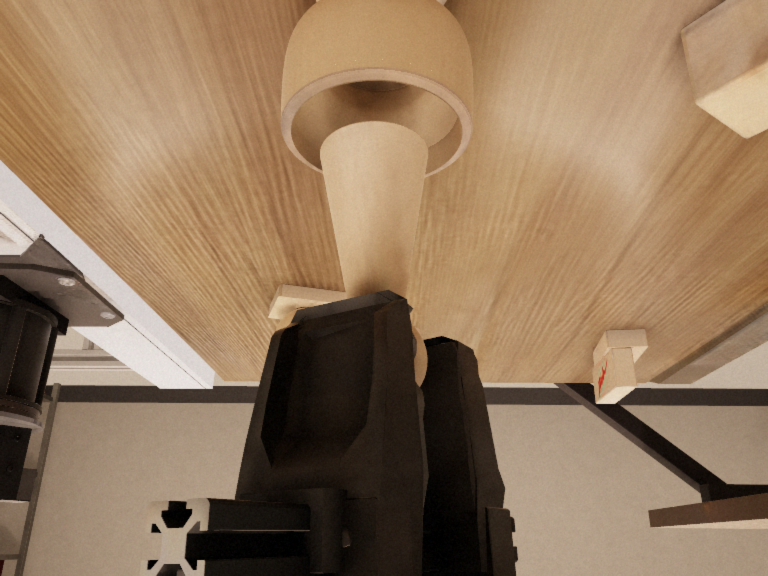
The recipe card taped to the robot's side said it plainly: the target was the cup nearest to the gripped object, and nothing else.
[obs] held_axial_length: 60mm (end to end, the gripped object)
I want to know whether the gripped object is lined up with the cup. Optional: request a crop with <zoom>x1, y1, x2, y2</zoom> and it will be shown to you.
<zoom>140, 0, 520, 380</zoom>
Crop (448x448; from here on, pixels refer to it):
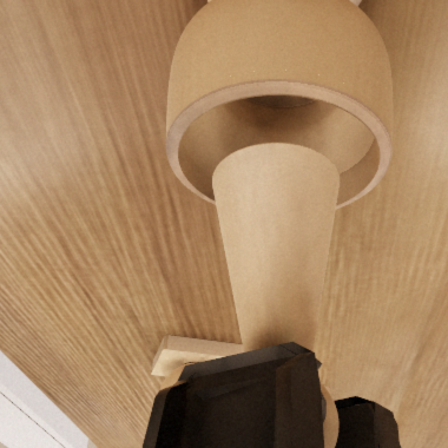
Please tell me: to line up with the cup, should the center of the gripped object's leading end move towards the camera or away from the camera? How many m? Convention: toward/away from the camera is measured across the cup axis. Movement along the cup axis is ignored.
Away, 0.0082 m
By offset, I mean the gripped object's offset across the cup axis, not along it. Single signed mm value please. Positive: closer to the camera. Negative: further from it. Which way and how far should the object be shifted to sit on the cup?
-8.2
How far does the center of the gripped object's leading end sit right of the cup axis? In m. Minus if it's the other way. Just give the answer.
-0.0006
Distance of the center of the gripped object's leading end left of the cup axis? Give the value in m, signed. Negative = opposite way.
0.0006
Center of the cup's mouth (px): [279, 160]
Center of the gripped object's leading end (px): [276, 181]
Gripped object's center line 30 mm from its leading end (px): [278, 320]
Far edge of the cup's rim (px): [278, 213]
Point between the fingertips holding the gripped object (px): [283, 378]
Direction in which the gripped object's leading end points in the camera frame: [-0.02, -0.92, 0.39]
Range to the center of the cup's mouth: 16.4 cm
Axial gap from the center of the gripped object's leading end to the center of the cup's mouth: 0.0107 m
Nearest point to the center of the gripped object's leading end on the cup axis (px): [278, 204]
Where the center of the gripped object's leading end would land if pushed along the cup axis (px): [276, 136]
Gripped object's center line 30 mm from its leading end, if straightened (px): [273, 321]
